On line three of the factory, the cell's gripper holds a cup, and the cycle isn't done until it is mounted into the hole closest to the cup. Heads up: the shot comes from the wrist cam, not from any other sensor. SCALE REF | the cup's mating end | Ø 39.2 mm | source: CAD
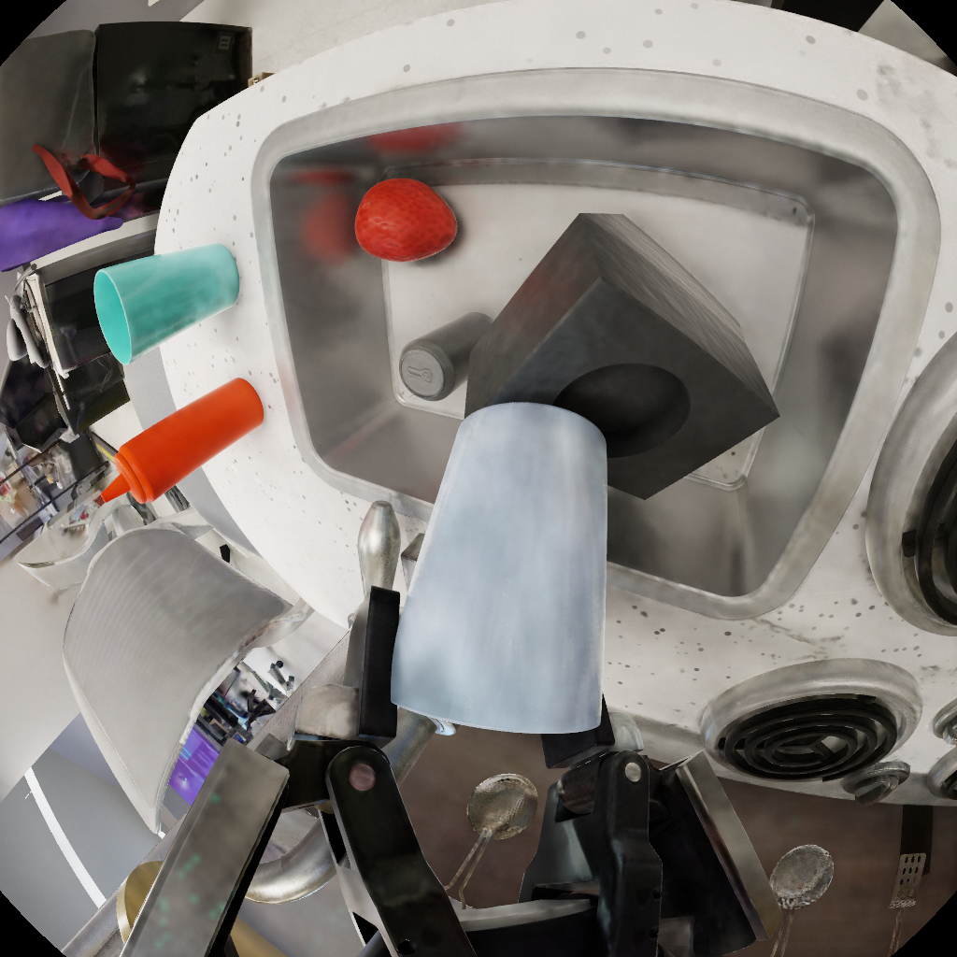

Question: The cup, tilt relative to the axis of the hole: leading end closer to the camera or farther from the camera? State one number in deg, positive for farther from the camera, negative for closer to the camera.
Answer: -8
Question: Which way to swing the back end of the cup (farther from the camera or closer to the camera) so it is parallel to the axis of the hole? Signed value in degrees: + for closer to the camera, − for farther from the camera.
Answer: 8
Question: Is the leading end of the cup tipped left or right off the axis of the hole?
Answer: Right
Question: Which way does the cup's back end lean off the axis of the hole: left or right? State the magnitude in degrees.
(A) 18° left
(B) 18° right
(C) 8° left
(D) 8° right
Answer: C
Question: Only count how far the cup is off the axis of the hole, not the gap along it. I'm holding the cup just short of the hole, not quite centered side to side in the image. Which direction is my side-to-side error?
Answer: Leftward.
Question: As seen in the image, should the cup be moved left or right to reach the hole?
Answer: Right
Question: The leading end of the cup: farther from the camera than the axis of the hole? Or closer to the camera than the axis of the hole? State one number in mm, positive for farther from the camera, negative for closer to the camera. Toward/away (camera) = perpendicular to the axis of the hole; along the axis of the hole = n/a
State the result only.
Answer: -10
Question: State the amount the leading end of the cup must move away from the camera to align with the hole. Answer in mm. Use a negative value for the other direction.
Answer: 10
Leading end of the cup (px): (532, 440)
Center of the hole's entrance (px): (621, 416)
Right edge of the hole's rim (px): (690, 409)
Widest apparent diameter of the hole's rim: 142 px
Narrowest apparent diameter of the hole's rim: 92 px
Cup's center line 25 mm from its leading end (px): (520, 536)
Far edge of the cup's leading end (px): (543, 471)
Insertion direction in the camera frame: [0.05, -0.85, 0.53]
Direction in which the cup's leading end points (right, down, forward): [0.15, -0.92, 0.37]
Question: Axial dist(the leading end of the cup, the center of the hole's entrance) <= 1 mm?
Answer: No
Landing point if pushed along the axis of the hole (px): (530, 402)
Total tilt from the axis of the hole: 12°
